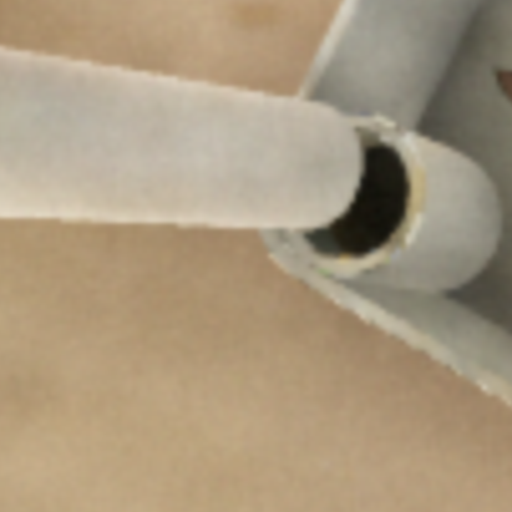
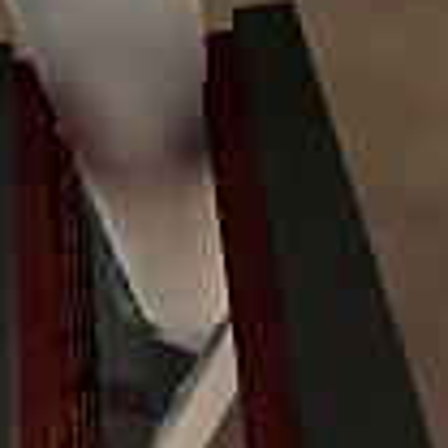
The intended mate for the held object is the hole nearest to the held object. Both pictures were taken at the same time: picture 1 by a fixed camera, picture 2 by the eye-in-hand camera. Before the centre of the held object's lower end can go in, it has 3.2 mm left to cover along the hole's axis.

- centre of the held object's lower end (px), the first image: (310, 165)
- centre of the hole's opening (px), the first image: (347, 193)
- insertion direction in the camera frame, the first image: [0.35, 0.19, 0.92]
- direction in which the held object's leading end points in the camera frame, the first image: [0.49, 0.11, 0.86]
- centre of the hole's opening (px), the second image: (170, 271)
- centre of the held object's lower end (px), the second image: (185, 286)
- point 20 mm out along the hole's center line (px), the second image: (130, 244)
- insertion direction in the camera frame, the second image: [0.25, 0.30, 0.92]
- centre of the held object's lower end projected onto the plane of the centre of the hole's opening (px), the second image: (191, 289)
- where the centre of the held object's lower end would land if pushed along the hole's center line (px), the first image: (323, 170)

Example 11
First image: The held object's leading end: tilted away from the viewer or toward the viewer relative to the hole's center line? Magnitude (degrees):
7.0 degrees toward

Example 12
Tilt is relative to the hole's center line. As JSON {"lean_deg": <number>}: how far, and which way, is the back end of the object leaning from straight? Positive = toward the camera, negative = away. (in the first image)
{"lean_deg": -7.0}

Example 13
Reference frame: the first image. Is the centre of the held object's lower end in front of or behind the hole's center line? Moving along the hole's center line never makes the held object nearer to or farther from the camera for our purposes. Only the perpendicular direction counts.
behind
